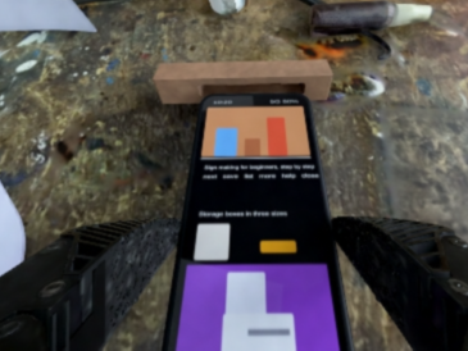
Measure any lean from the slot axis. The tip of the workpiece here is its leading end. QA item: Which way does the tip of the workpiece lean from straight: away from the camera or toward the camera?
The tip leans 12.6° toward the camera.
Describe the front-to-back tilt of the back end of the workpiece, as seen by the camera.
Leaning away from the camera
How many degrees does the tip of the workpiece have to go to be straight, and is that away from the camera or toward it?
12.6°, away from the camera
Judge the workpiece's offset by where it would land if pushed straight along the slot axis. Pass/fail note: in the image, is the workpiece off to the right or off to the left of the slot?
Off to the right
